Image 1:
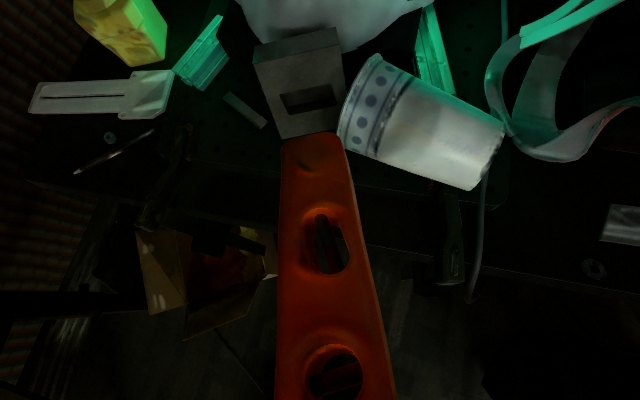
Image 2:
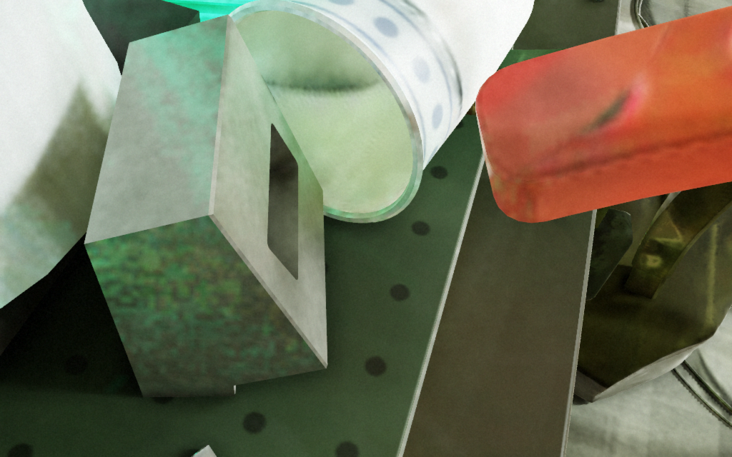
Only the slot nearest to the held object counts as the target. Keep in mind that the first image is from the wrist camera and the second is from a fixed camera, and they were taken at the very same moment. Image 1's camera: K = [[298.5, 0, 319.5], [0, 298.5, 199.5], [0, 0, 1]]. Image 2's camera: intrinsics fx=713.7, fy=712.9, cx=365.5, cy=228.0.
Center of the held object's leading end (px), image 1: (313, 143)
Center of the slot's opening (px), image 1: (308, 100)
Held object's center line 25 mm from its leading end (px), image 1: (316, 172)
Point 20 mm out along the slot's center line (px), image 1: (310, 116)
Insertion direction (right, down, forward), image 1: [-0.07, -0.78, 0.62]
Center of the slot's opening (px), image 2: (284, 200)
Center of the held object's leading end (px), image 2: (483, 152)
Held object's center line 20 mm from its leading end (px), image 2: (570, 131)
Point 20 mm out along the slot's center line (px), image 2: (363, 181)
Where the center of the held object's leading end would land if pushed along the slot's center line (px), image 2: (284, 198)
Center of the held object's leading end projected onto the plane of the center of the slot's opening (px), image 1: (309, 100)

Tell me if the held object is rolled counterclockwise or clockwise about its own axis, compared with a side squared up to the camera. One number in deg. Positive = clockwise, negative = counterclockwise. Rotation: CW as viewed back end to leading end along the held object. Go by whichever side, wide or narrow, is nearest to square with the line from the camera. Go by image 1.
-7

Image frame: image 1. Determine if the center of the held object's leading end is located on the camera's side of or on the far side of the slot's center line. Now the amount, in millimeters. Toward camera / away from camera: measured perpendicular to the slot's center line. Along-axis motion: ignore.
0.1 mm to the far side

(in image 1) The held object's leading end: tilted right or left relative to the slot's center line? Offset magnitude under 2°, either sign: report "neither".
neither
